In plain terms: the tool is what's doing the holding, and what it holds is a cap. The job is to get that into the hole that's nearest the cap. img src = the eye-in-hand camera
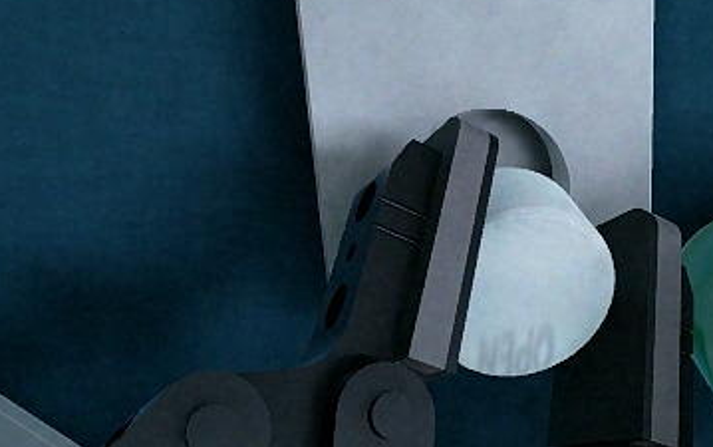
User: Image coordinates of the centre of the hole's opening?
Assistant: (485, 197)
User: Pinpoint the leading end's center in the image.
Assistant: (497, 249)
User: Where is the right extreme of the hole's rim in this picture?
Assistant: (570, 193)
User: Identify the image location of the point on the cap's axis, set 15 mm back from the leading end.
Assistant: (522, 294)
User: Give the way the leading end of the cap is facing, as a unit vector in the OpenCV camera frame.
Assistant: [-0.20, -0.39, 0.90]
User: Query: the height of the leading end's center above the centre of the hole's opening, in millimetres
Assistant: 12.2 mm
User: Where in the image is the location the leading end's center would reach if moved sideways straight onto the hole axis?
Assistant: (502, 215)
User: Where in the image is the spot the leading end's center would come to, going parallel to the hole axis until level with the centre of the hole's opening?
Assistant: (480, 228)
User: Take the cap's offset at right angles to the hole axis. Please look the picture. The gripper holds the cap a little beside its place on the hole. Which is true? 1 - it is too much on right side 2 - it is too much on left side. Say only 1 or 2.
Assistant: 2
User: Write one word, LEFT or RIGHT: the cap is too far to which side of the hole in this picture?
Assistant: LEFT
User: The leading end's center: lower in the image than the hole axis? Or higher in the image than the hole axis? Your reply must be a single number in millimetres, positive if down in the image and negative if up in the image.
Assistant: 6.1
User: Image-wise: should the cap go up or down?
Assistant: Up
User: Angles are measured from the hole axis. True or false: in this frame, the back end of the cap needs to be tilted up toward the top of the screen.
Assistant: True
